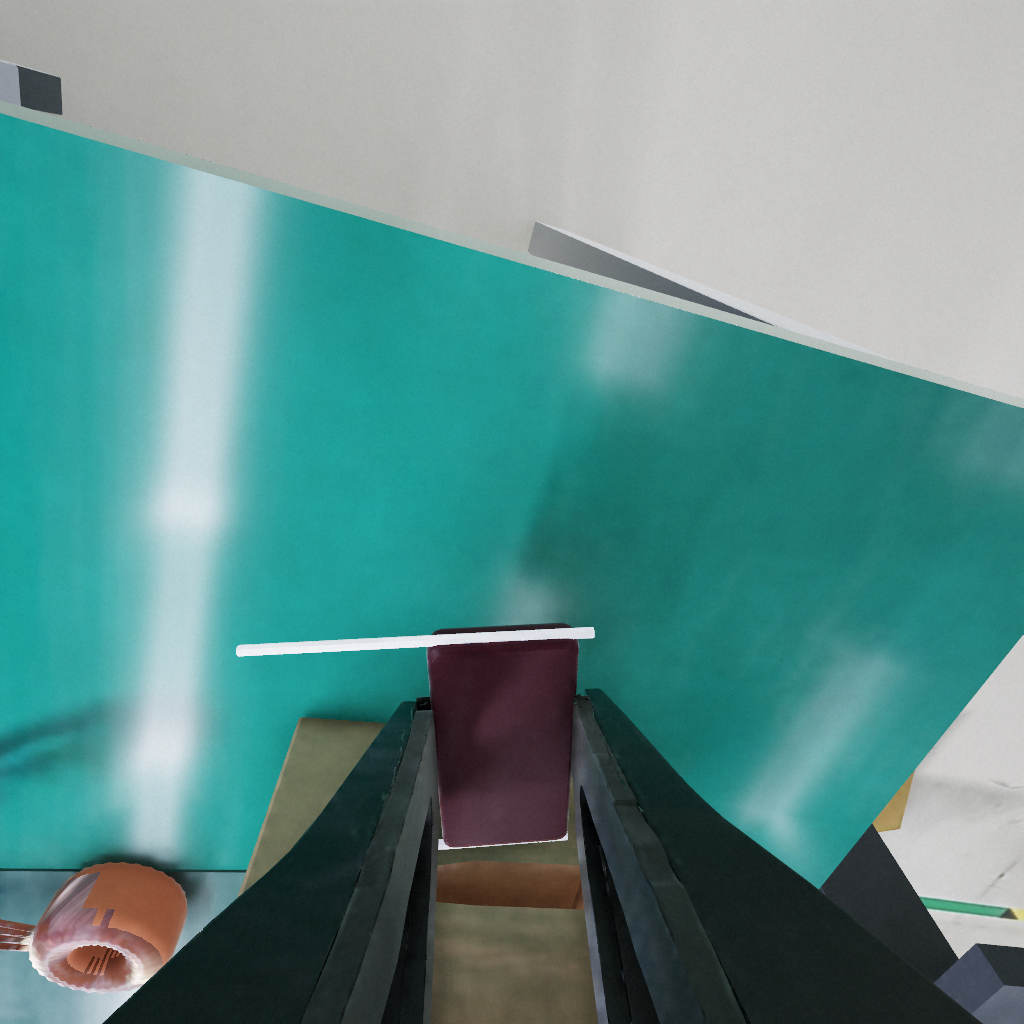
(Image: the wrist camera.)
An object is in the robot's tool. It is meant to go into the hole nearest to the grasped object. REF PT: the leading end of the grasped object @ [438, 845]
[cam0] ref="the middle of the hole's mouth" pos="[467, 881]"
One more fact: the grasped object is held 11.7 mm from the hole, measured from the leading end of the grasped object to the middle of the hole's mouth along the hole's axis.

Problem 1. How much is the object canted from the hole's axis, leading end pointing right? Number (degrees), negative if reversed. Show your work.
Leading end at [438, 845]
30 mm back along its center line: [427, 709]
If it were straight, that would be at [457, 718]
The difference has a component of 31.6 px left
At about 6.61 px/mm, that's 31.6 / 6.61 = 4.8 mm
Its back end leans asin(4.8 / 30) = 9° that way, so its leading end points right
Final answer: 9
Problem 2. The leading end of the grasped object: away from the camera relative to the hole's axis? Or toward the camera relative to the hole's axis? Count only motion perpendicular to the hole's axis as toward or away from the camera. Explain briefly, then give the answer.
Leading end at [438, 845], hole at [467, 881]
Gap along the axis ≈ 11.7 mm
Pushed straight in, it lands at [432, 886]
Its miss has a component of 10.6 px toward the camera
Scale that way ≈ 5.48 px/mm
Offset = 10.6 / 5.48 = 1.9 mm
Final answer: toward
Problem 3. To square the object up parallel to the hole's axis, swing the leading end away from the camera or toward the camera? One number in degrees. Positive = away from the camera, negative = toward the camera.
2
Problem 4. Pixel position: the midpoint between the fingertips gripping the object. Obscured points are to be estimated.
[503, 726]
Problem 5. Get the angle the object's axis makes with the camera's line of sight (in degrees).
38°
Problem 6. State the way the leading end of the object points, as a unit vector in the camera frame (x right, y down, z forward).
[0.01, 0.91, 0.41]
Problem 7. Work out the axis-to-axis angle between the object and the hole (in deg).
9°
